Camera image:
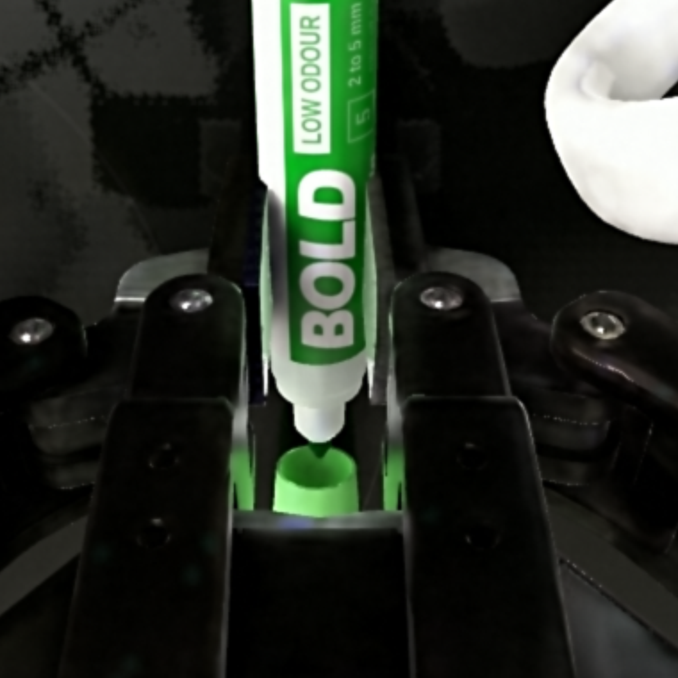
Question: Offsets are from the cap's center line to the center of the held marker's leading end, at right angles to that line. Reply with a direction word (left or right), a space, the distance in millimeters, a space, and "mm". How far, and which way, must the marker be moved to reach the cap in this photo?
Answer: left 0.6 mm
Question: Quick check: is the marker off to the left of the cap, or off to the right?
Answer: It's off to the right.
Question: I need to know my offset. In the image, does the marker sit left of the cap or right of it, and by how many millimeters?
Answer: Right of it, 0.6 mm
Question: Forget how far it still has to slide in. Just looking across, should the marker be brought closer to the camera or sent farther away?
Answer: closer
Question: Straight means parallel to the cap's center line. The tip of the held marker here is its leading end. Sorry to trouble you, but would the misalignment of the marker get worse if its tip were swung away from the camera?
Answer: Yes
